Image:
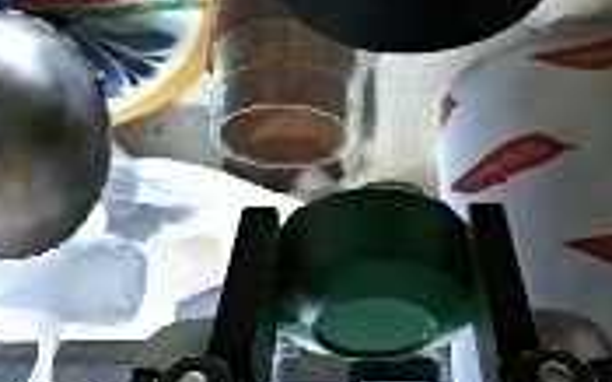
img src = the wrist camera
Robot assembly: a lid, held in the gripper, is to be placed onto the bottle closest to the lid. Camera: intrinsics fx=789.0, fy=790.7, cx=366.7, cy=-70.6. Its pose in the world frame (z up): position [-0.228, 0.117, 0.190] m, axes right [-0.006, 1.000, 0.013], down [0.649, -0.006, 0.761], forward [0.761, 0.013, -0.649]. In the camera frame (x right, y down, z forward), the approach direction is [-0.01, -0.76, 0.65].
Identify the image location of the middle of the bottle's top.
(284, 138)
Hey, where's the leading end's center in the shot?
(372, 245)
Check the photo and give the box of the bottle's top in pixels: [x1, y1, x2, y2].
[211, 103, 356, 169]
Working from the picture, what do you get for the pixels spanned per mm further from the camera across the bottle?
1.9
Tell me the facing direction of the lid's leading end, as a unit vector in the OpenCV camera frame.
[-0.02, -0.61, 0.79]
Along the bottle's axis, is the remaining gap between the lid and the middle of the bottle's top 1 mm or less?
no
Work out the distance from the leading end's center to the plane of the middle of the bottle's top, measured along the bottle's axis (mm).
28.4
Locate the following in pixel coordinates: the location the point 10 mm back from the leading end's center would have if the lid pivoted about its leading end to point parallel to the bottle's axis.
(373, 296)
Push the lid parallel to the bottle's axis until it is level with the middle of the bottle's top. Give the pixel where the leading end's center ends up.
(370, 118)
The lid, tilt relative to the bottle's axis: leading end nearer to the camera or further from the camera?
further
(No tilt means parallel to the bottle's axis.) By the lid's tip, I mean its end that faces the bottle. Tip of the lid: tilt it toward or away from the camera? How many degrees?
Toward, 12°
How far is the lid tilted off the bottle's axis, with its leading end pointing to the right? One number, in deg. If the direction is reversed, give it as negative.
0
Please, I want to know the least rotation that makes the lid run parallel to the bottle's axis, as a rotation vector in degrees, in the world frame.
[0, 12, 0]
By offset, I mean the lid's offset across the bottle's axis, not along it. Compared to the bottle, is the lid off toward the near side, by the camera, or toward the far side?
Toward the near side, 10.5 mm.
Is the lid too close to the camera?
Yes.
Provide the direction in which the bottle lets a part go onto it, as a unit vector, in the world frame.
[0.00, 0.00, -1.00]
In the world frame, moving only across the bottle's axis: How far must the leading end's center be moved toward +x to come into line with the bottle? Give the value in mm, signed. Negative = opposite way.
9.7
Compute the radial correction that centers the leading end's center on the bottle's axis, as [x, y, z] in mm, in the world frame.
[9.7, -20.6, 0.0]
